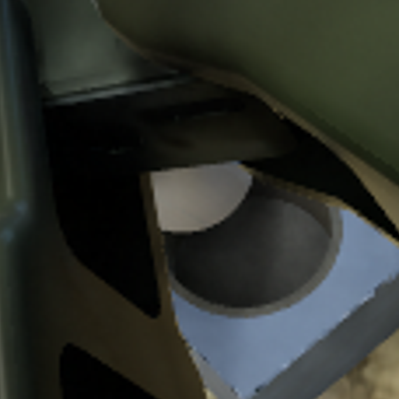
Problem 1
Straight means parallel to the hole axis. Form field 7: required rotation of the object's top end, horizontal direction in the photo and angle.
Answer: Right, 11°

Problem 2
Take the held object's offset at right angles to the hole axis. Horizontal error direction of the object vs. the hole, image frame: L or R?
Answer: L

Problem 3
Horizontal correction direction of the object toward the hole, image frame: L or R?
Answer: R

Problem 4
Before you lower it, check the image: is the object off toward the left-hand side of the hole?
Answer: Yes

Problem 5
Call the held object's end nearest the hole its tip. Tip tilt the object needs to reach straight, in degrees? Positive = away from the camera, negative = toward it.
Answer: -17°

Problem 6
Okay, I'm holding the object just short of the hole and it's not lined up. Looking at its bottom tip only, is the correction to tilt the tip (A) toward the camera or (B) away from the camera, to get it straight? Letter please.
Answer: A

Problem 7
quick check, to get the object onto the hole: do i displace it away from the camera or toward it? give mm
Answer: toward the camera, 16.4 mm

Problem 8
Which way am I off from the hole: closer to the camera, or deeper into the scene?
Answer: Deeper into the scene.
